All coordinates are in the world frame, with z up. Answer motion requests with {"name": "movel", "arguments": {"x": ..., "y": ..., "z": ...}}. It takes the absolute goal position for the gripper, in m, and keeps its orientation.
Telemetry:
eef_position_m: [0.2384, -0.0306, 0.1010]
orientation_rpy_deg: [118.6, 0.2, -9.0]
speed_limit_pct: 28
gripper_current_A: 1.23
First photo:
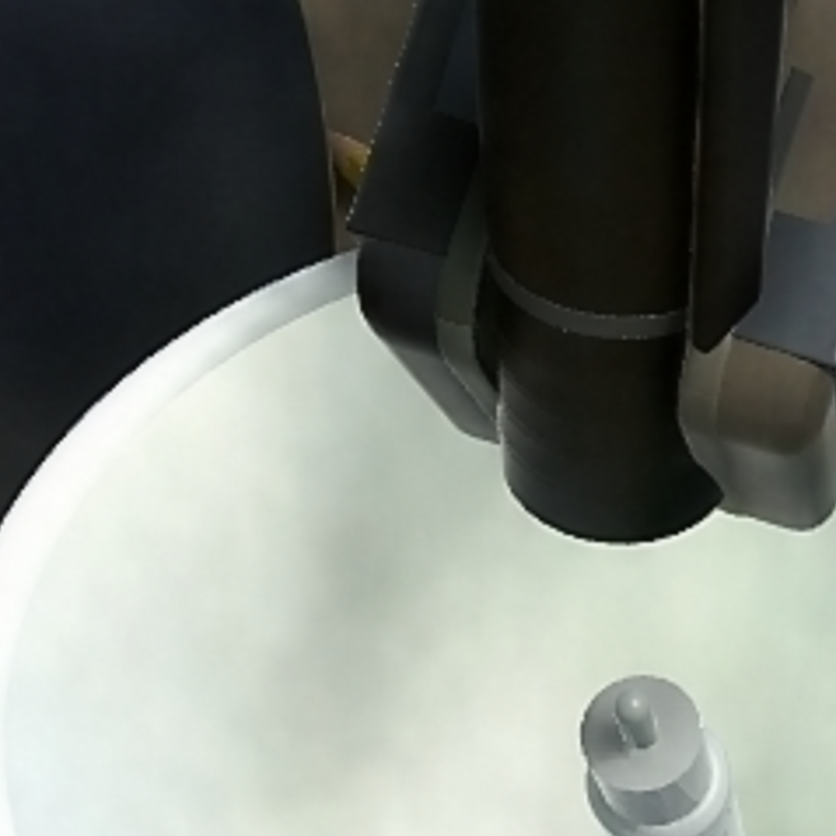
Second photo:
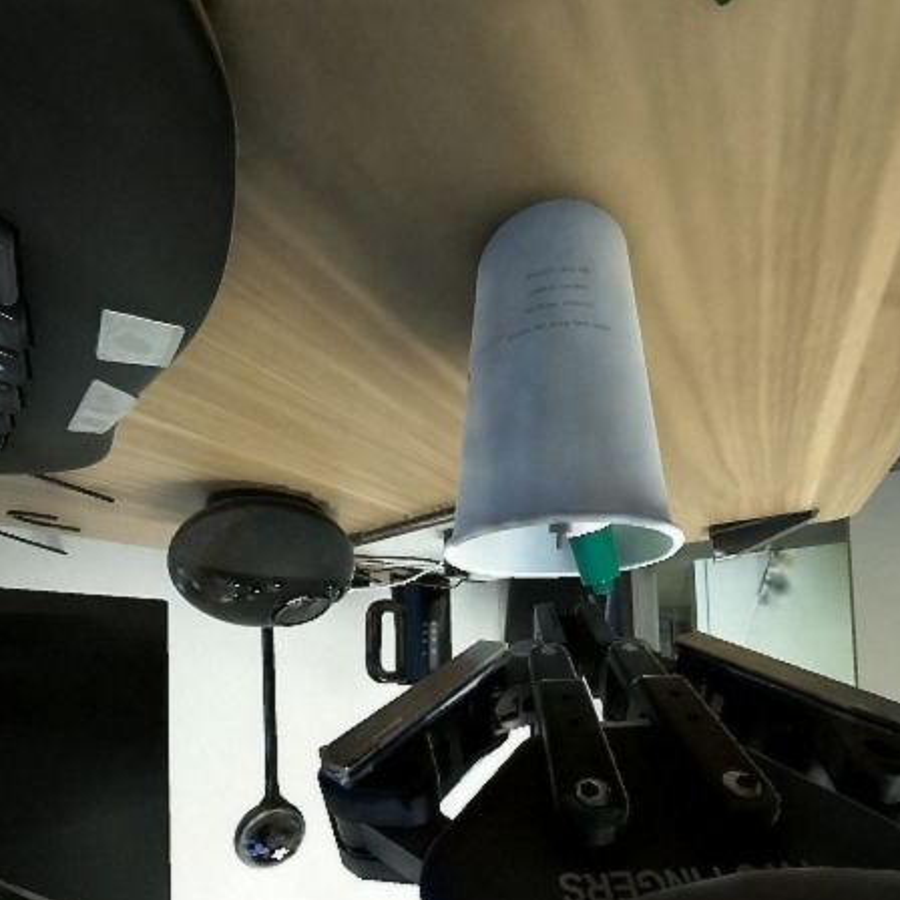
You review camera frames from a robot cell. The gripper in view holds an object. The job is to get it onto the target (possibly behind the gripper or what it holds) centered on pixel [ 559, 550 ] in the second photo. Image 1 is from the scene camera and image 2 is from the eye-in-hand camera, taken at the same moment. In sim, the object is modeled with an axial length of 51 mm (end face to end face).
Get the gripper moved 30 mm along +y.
{"name": "movel", "arguments": {"x": 0.2384, "y": -0.0006, "z": 0.1010}}
